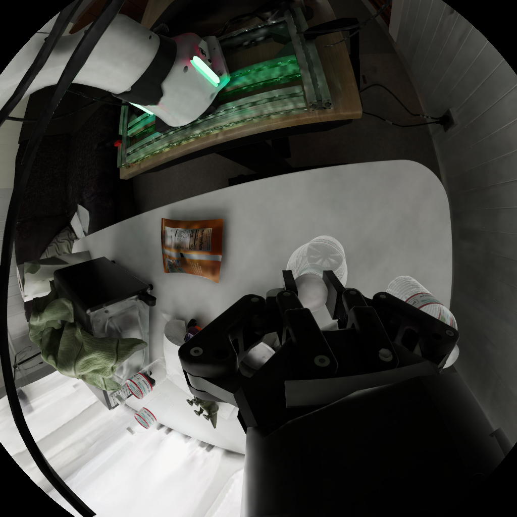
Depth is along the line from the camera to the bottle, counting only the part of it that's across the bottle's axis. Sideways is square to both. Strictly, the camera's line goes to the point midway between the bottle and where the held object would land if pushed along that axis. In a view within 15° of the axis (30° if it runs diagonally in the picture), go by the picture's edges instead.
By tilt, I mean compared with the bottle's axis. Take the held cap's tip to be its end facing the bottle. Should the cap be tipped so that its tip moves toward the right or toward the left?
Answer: Its tip should move toward the right.
